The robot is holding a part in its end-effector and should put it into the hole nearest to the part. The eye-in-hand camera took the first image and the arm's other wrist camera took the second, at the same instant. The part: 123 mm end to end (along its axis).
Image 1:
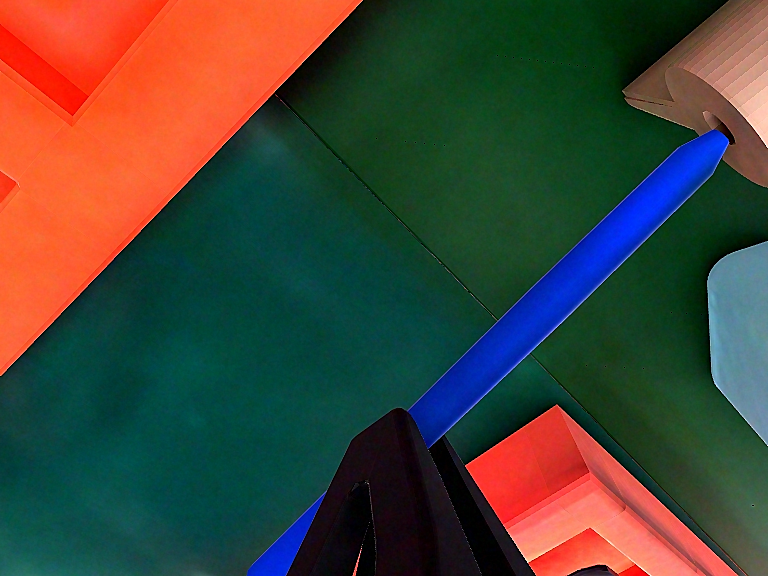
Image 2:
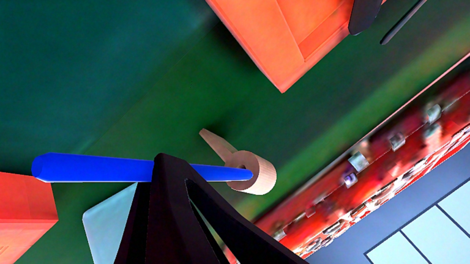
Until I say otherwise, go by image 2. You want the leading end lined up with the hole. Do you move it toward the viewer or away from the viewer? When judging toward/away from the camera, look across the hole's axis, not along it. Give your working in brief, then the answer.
Image 2: leading end at [250, 174], hole at [240, 170]
Image 1: leading end at [720, 135], hole at [719, 128]
Let g be the gap along the axis, d the offset away from image 2's camera, and s the offset downward in image 2
s ≈ 0.8 mm
In image 2 it looks -6.9 mm out along the axis: 0.47 g + 0.88 d = -6.9
In image 1 it looks 0.5 mm out along the axis: 0.97 g + 0.24 d + 0.01 s = 0.5
Solving: g = 2.8 mm, d = -9.3 mm
Answer: Away
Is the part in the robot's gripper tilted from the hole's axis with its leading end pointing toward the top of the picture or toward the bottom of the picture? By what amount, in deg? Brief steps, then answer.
Leading end at [250, 174]
50 mm back along its center line: [204, 173]
If it were straight, that would be at [207, 159]
The difference has a component of 13.6 px toward the bottom of the picture
At about 2.11 px/mm, that's 13.6 / 2.11 = 6.4 mm
Its back end leans asin(6.4 / 50) = 7° that way, so its leading end points toward the top of the picture
Answer: 7° up
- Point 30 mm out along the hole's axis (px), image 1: [571, 242]
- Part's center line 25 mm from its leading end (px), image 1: [598, 254]
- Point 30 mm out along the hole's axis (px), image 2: [217, 161]
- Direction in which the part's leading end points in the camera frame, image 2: [0.49, 0.15, 0.86]
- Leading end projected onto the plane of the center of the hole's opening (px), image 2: [252, 175]
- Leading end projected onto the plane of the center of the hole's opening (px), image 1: [737, 122]
